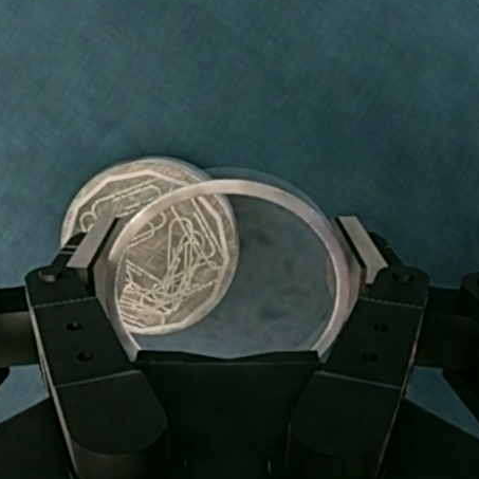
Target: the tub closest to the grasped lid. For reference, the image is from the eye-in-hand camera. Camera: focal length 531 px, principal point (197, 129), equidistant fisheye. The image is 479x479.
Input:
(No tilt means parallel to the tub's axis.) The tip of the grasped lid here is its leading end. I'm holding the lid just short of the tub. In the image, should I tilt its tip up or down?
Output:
Down

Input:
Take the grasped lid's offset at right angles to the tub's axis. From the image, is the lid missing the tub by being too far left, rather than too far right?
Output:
No

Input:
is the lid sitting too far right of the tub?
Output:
yes

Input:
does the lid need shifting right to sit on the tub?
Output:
no
